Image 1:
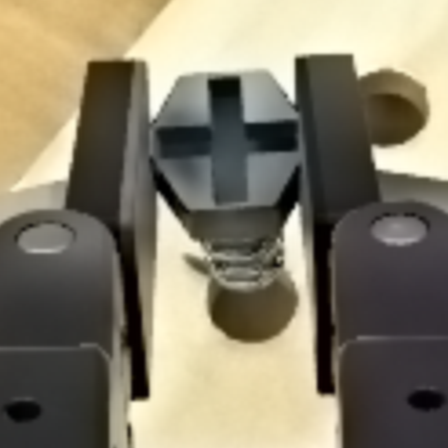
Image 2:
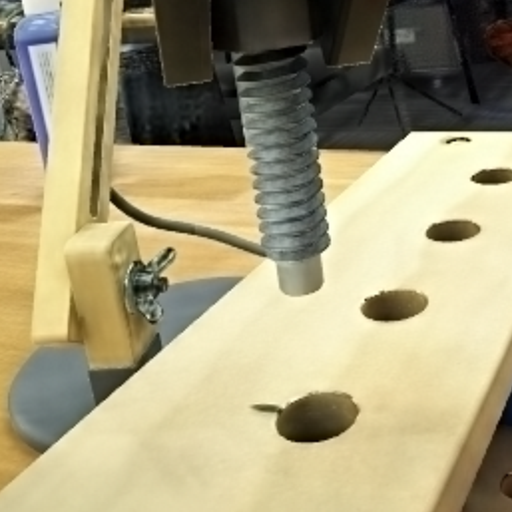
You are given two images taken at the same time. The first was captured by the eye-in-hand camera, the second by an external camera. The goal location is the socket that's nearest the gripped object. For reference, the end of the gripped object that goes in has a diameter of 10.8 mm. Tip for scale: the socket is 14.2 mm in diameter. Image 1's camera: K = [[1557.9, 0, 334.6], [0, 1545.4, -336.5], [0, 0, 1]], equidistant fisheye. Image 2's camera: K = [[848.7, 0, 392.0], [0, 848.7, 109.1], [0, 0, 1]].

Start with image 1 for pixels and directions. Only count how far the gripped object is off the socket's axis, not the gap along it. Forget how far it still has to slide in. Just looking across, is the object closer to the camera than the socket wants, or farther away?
closer

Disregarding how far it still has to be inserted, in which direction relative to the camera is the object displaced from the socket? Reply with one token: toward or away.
toward
